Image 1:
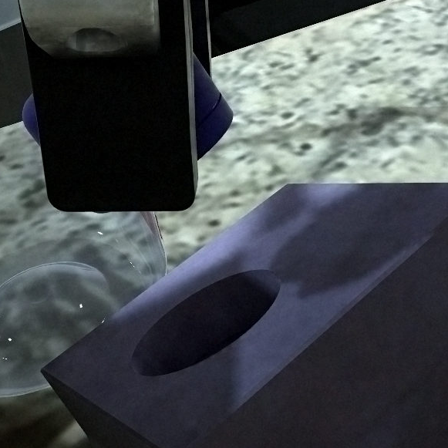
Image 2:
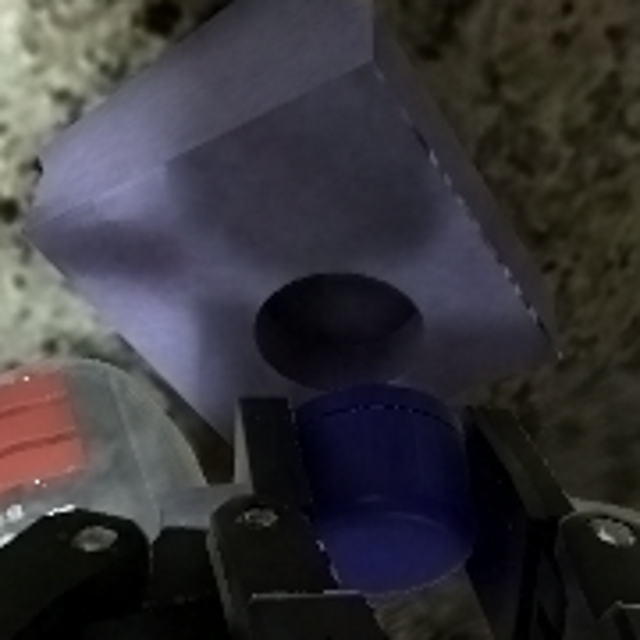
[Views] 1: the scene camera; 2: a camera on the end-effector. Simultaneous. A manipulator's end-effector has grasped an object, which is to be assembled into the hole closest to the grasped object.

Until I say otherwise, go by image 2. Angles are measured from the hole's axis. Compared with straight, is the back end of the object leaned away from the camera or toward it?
Away from the camera
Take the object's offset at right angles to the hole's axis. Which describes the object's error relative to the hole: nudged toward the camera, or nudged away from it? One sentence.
It's nudged toward the camera.
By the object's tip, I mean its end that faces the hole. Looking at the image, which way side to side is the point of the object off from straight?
Left
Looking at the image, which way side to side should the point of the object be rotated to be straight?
Right
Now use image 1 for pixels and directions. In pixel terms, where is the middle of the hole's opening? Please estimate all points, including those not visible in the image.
[205, 319]
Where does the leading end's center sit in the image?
[162, 160]
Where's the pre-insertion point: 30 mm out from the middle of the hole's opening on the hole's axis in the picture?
[122, 185]
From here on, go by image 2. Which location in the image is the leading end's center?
[369, 438]
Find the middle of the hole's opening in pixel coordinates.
[339, 335]
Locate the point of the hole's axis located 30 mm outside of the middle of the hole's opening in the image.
[336, 465]
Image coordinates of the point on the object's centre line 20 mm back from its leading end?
[379, 553]
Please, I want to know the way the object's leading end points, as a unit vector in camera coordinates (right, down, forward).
[0.01, -0.72, 0.69]
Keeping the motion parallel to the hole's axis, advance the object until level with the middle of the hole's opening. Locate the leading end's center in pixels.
[368, 299]
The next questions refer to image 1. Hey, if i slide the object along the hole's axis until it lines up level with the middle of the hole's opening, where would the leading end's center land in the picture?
[250, 307]
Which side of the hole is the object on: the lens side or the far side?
the lens side
